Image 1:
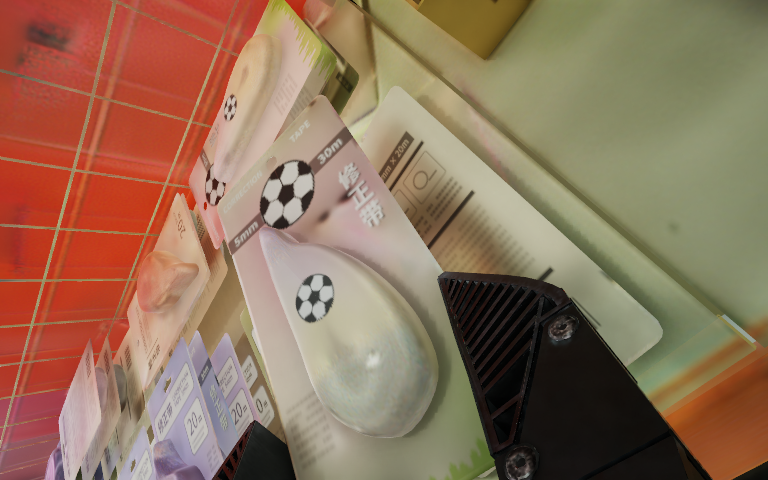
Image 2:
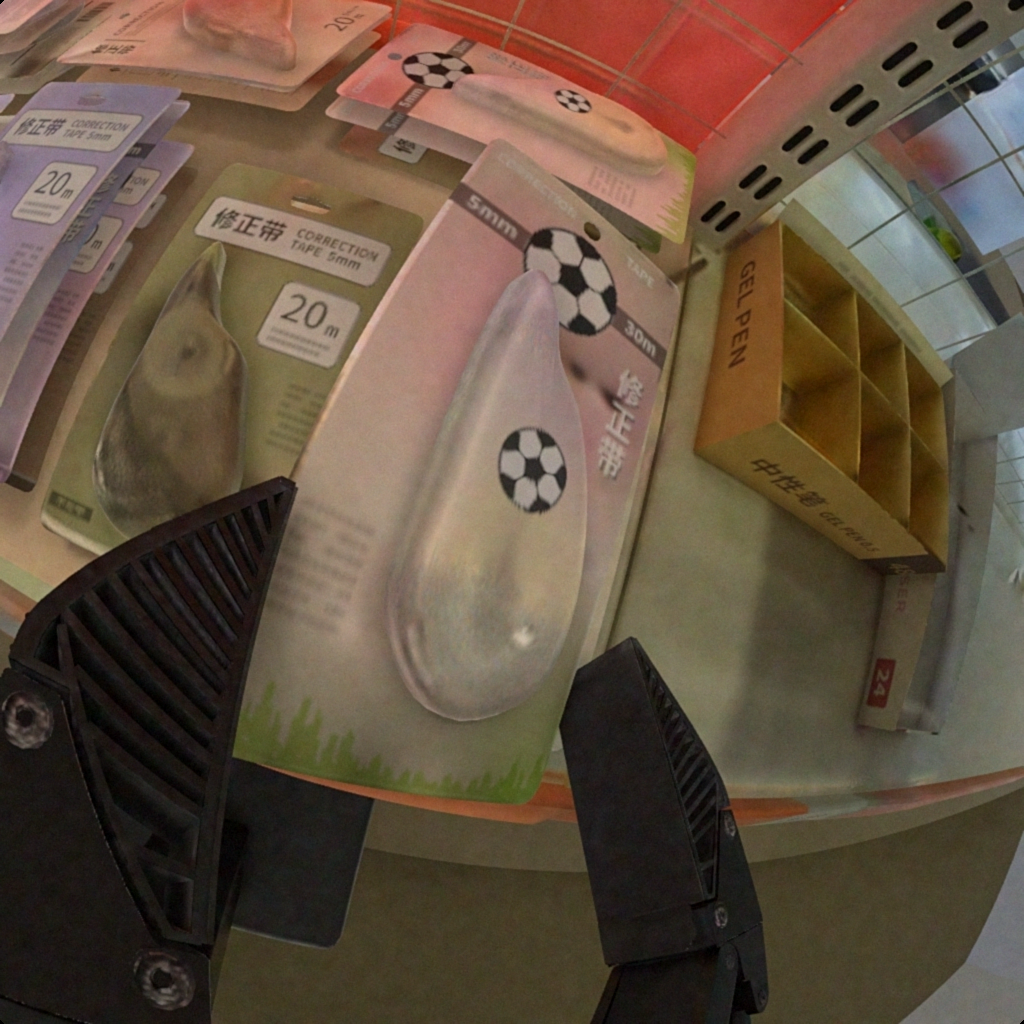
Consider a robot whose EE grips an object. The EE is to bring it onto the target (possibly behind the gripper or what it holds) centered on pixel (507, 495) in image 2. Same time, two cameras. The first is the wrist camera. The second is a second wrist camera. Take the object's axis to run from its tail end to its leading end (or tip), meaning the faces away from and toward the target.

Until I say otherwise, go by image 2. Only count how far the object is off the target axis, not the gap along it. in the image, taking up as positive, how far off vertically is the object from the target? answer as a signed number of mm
+6.0 mm
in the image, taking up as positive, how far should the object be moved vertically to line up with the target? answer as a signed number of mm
-6.0 mm
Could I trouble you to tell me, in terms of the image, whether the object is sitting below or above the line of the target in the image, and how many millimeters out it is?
Above, 6.0 mm
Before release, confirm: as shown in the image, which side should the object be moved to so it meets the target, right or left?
Right
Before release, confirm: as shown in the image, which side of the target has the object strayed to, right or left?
Left
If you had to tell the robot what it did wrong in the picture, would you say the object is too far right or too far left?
I'd say it's too far left.
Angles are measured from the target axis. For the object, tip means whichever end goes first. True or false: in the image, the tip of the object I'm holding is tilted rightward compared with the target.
False
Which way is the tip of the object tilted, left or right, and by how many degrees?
Left, 17 degrees
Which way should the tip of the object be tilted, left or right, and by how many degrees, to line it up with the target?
Right, 17 degrees
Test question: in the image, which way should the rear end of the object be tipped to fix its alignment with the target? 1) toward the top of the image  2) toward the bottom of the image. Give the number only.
1
